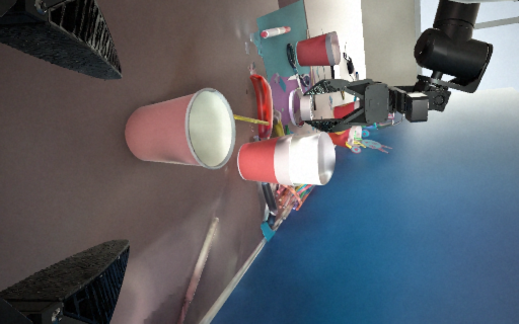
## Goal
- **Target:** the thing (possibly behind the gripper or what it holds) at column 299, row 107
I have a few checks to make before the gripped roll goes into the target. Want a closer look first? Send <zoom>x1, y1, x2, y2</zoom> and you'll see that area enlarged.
<zoom>250, 60, 360, 170</zoom>
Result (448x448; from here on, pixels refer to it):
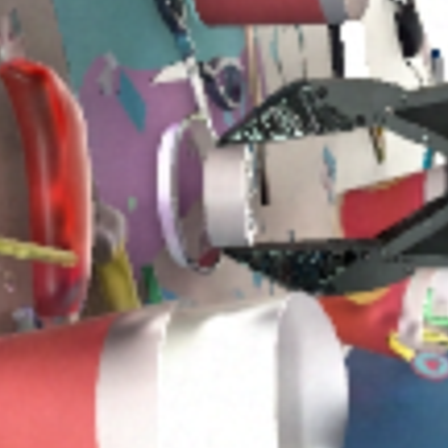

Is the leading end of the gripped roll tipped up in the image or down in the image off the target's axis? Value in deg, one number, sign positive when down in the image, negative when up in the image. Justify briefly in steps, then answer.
Leading end at (210, 197)
20 mm back along its center line: (248, 195)
If it were straight, that would be at (247, 194)
The difference has a component of 1.1 px down in the image
At about 1.92 px/mm, that's 1.1 / 1.92 = 0.6 mm
Its back end leans asin(0.6 / 20) = 2° that way, so its leading end points up in the image
Answer: -2

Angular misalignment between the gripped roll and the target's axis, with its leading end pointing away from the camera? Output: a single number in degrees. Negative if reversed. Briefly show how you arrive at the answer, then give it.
If it were straight, the gripped roll would be seen about 72° from end-on
It's seen about 83° from end-on
Its back end leans 83 - 72 = 11° away from the camera, so its leading end points towards the camera
Answer: -11
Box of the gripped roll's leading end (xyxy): [203, 148, 216, 246]
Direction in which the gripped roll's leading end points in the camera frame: [-0.97, 0.02, 0.25]
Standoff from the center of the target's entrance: 5.6 mm
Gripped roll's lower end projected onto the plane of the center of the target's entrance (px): (200, 198)
